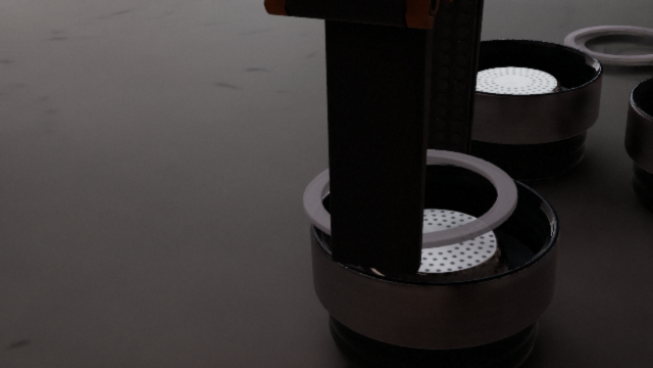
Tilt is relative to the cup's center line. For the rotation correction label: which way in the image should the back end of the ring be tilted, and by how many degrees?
Right, 2°
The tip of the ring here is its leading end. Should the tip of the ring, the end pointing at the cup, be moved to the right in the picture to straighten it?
No
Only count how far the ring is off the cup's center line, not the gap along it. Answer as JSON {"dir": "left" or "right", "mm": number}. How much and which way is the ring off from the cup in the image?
{"dir": "left", "mm": 6.6}
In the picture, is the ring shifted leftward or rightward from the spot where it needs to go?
It's shifted leftward.
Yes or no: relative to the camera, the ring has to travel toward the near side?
Yes
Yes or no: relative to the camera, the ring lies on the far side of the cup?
Yes
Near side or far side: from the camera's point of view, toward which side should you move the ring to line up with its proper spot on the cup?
Near side
